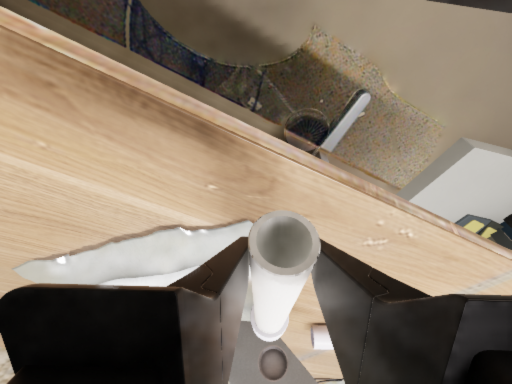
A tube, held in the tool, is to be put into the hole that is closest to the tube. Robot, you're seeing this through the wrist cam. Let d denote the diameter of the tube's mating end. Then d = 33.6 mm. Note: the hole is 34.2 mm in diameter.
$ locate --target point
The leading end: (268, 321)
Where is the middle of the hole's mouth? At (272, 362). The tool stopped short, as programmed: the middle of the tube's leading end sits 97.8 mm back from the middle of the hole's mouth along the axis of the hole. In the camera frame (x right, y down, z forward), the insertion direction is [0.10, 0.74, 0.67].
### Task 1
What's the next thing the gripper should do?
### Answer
Swing the tube's rear end 5 deg left and 11 deg up in the image, pivoting on its leading end. Shift the tube 2 mm left and 12 mm down in the image. Then guide it straight in.
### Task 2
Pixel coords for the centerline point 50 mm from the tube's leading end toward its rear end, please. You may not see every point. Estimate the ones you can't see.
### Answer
(270, 311)
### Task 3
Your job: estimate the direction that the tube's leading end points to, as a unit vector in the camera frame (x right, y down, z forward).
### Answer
[0.02, 0.60, 0.80]
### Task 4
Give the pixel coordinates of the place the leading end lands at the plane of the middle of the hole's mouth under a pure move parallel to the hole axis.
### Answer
(274, 350)
